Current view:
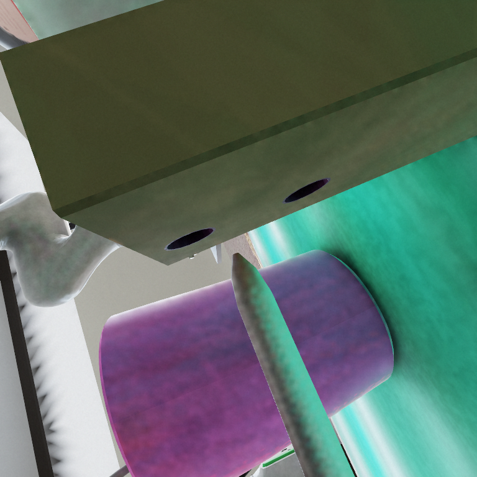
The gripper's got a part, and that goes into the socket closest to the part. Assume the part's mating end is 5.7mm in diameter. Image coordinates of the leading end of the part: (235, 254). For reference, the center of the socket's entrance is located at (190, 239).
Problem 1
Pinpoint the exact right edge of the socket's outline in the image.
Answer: (213, 229)
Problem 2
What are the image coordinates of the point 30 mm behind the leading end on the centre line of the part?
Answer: (322, 460)
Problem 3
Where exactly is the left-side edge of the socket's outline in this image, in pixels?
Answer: (167, 249)
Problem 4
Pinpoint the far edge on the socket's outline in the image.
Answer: (193, 243)
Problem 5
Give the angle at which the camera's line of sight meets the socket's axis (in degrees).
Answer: 78°
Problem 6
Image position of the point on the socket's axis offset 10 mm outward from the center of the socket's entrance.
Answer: (212, 292)
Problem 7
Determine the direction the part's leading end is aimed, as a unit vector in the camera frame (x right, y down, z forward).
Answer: [-0.37, -0.86, 0.36]
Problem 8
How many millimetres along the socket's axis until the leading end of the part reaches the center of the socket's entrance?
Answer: 5.9 mm
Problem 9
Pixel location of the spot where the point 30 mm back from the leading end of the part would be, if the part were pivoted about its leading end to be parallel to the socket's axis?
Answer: (315, 437)
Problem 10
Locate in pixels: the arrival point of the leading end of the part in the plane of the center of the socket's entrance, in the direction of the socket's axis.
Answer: (221, 222)
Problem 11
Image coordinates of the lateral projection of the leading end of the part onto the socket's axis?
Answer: (203, 270)
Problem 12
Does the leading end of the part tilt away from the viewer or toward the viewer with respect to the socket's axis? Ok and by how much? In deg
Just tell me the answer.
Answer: Away, 13°
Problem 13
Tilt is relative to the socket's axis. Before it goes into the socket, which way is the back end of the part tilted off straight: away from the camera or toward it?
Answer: The back end is tilted 13° toward the camera.
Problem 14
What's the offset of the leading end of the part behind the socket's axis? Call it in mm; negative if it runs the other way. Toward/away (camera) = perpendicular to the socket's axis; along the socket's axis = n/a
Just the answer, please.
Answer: -2.9
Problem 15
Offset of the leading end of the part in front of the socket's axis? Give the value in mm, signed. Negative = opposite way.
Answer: +2.9
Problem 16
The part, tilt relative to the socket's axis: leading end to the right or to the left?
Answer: Right
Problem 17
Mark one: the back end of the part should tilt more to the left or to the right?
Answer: right
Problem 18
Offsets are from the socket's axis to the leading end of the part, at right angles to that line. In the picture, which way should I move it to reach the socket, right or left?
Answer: left
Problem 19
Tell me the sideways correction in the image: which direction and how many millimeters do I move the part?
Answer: Left, 6.0 mm
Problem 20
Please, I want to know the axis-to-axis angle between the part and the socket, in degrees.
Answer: 13°
